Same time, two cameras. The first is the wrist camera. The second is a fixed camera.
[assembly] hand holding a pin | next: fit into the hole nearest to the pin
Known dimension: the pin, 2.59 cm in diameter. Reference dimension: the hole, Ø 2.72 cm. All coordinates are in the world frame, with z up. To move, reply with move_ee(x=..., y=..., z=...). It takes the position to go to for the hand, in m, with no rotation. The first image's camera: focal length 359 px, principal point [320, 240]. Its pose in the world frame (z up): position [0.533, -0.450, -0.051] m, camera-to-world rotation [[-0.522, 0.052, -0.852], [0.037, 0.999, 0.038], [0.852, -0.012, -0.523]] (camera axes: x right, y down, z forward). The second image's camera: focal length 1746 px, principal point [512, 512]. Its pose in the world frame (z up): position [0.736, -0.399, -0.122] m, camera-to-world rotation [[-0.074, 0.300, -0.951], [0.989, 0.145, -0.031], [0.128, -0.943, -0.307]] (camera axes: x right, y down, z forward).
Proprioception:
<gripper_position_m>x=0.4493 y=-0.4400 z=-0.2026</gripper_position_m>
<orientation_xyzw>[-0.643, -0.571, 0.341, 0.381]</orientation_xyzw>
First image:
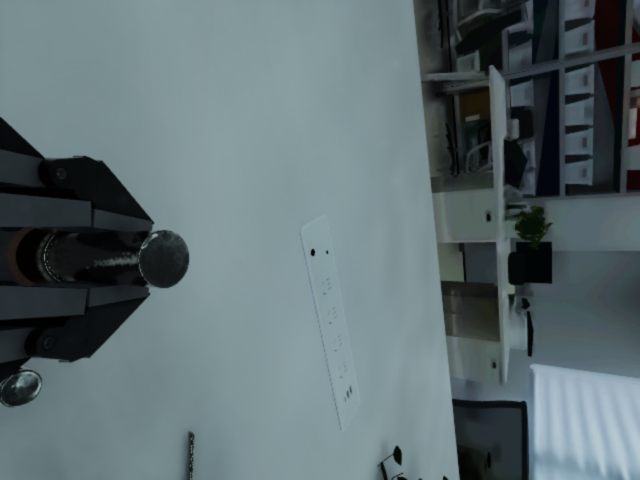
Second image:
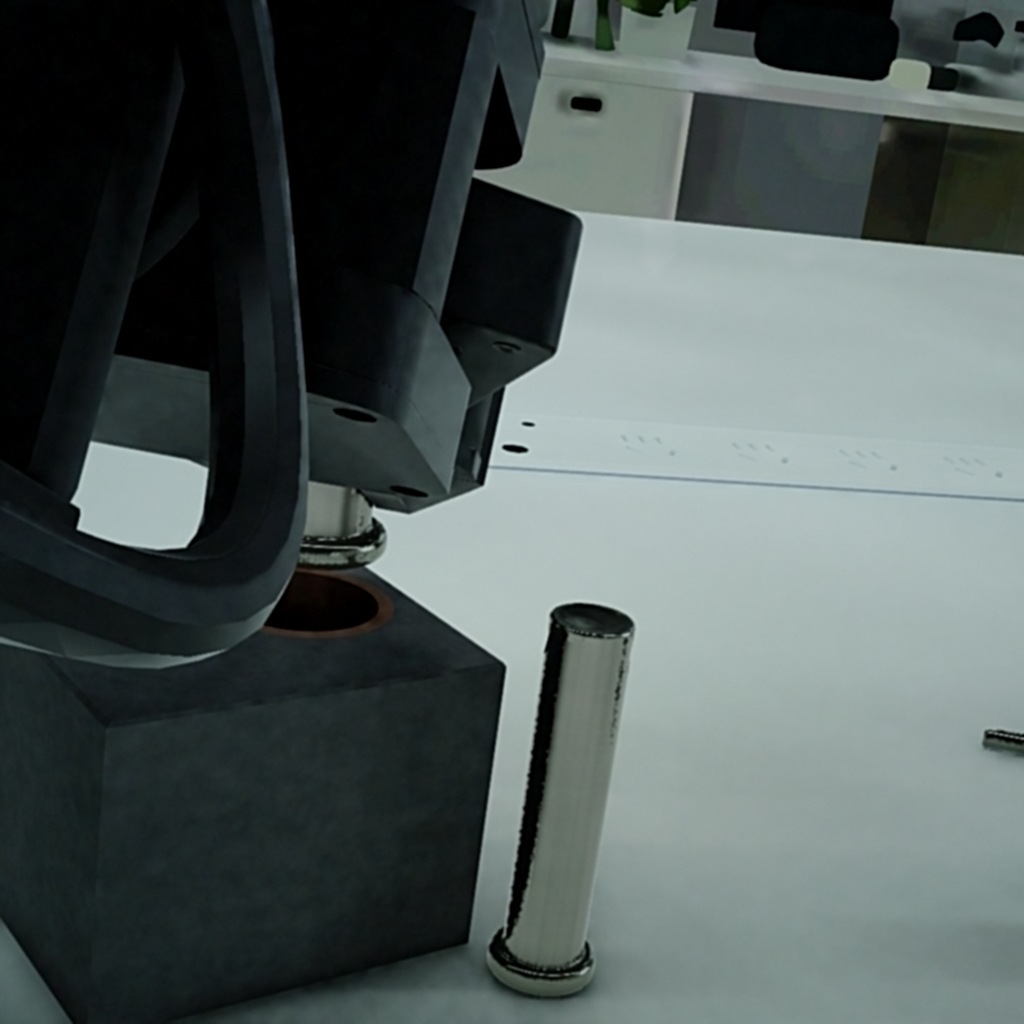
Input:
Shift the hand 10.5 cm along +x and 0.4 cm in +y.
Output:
move_ee(x=0.5543, y=-0.4360, z=-0.2026)
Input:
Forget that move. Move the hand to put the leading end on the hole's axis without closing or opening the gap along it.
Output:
move_ee(x=0.4514, y=-0.4406, z=-0.2026)
